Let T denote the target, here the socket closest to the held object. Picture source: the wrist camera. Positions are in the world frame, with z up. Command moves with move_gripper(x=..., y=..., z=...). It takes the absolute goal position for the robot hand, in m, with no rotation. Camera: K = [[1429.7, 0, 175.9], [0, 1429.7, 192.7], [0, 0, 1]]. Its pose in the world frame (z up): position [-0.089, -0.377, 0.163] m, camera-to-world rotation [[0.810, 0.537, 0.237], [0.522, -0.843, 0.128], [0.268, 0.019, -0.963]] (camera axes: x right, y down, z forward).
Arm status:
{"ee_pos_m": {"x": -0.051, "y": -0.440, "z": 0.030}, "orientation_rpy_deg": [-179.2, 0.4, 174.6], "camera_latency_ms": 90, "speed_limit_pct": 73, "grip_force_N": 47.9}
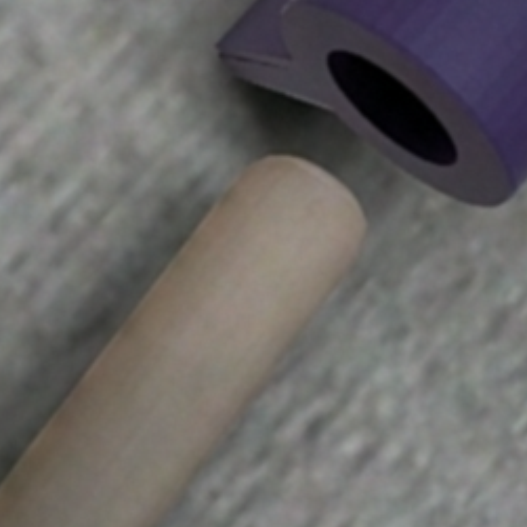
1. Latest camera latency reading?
90 ms

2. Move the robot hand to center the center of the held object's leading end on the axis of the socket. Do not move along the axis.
move_gripper(x=-0.053, y=-0.440, z=0.039)
